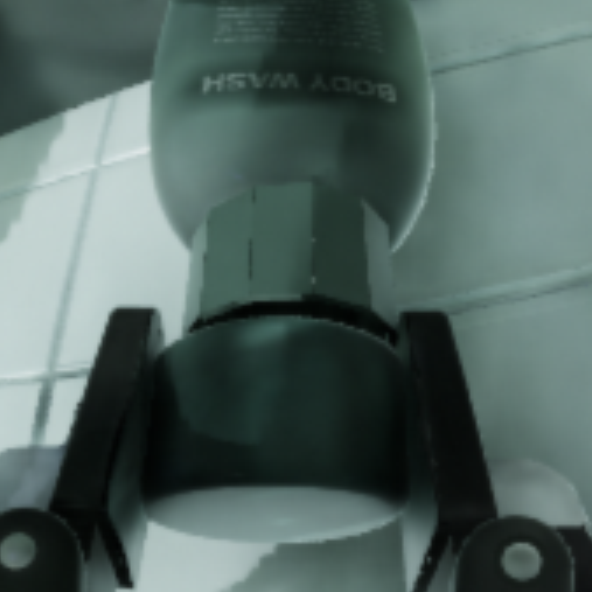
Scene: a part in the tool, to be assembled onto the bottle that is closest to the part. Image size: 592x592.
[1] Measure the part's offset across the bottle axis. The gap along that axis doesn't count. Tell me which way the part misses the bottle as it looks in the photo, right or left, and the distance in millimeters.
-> Left, 1.6 millimeters
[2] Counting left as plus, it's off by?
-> 1.6 mm
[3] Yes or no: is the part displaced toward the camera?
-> No
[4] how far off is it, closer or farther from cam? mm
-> farther, 2.3 mm
